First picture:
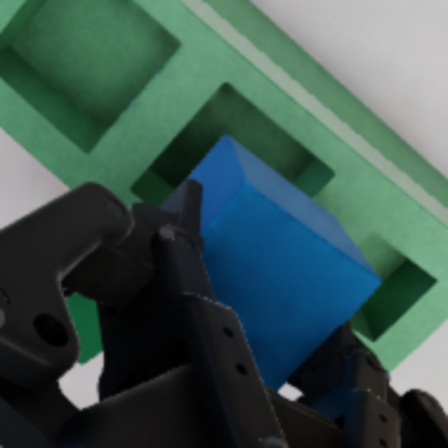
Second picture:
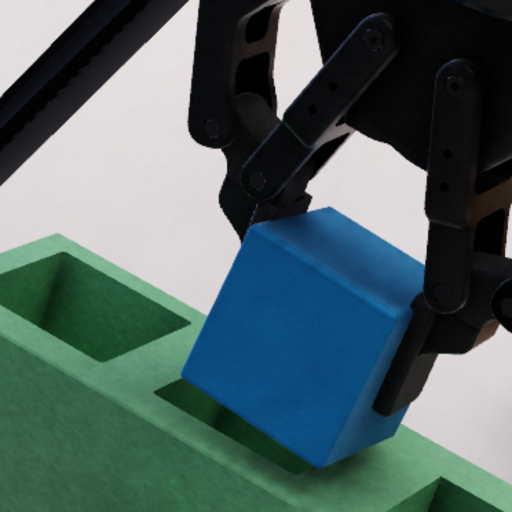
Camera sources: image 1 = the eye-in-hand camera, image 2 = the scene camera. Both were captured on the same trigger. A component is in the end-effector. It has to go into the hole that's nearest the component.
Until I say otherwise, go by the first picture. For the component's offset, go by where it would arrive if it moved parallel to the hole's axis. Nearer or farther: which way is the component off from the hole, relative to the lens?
Farther
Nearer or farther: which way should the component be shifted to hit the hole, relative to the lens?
Nearer
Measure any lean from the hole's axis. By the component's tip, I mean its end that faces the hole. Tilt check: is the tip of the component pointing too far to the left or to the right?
left
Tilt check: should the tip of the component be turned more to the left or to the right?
right
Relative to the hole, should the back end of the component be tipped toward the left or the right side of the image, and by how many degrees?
Toward the left side, 7.1 degrees
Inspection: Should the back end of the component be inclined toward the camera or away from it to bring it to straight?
The back end should be inclined 1.8° away from the camera.
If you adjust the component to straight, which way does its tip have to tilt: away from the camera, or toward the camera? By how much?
Toward the camera, 1.8 degrees
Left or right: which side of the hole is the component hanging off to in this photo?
right
